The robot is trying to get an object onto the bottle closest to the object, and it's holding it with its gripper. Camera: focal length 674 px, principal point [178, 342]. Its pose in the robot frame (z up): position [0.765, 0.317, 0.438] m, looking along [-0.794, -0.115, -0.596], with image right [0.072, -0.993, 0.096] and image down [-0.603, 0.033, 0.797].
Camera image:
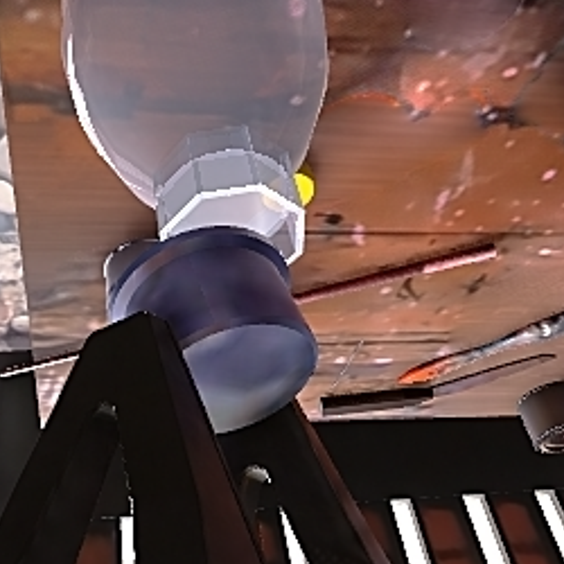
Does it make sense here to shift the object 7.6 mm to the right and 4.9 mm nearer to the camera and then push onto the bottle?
No. Tilt the object's rear end 9.4° to the left, pivoting on its leading end. Then make that move, and push it straight on.

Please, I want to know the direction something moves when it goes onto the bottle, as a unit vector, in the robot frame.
[0.00, 0.00, -1.00]

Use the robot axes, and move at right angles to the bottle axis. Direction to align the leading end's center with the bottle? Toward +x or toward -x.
+x

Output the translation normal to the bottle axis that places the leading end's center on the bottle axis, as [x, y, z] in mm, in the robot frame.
[6.5, -6.2, 0.0]

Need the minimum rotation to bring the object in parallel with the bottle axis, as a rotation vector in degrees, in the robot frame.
[-9, -4, 0]

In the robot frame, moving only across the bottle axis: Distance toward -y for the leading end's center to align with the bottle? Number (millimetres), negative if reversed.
+6.2
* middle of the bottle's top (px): [233, 243]
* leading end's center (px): [200, 298]
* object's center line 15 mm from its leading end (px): [224, 360]
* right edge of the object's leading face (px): [286, 271]
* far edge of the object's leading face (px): [212, 352]
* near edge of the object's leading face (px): [185, 231]
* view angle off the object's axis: 48.4°
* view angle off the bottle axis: 45.9°
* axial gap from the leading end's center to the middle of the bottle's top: 7.1 mm
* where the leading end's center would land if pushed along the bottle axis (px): [195, 269]
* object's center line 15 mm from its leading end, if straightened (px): [210, 365]
